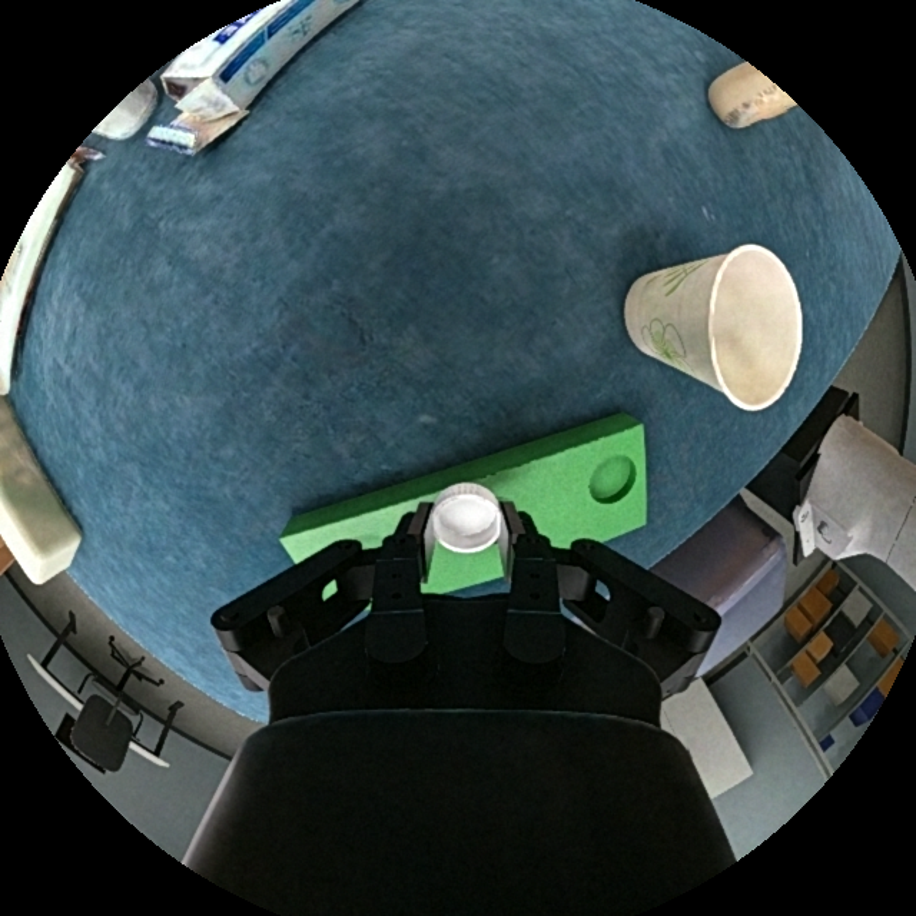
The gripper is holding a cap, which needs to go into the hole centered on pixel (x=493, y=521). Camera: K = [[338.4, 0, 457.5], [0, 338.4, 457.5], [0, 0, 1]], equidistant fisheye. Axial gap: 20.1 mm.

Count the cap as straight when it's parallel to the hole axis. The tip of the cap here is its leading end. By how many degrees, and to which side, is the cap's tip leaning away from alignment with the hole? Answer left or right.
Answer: 6 degrees, right

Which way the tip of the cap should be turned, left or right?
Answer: It should be turned to the left.
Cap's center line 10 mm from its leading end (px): (466, 521)
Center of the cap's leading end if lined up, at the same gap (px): (499, 543)
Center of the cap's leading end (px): (466, 509)
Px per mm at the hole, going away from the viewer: 1.4
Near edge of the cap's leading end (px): (459, 482)

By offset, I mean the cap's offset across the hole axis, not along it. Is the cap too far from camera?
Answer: No

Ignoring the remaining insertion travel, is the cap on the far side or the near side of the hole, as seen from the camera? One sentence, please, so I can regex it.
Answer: It is on the near side.
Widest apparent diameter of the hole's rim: 58 px
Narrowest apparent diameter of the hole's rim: 46 px
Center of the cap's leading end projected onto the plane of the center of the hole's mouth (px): (462, 489)
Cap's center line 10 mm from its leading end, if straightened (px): (468, 520)
